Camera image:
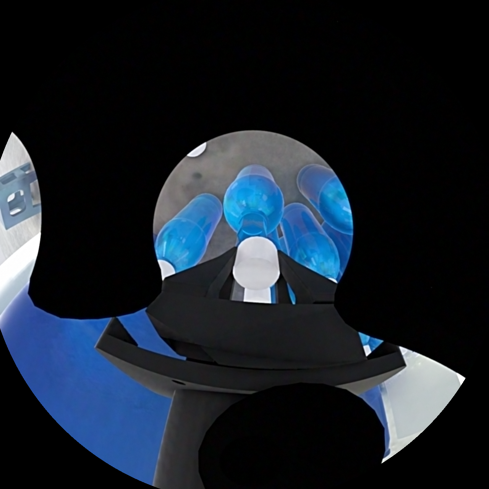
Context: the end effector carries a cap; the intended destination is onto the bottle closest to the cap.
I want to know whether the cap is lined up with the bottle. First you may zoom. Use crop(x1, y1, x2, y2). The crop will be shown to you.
crop(200, 200, 300, 300)
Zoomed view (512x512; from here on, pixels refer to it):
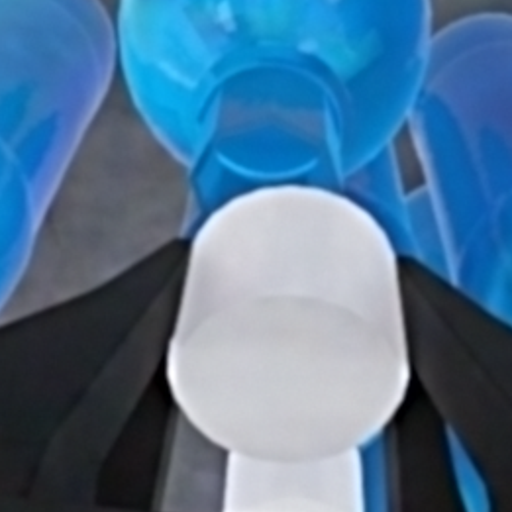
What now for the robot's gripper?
Move the cap 4.5 mm left and 4.8 mm closer to the camera. Then guide it straight on.
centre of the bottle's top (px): (265, 186)
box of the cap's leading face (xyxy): [187, 186, 395, 358]
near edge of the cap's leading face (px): (295, 186)
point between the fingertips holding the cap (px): (290, 283)
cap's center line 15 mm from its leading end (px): (289, 341)
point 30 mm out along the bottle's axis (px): (259, 291)
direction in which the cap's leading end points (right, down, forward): [0.08, -0.52, 0.85]
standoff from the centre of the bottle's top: 19.4 mm
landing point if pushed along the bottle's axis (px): (292, 212)
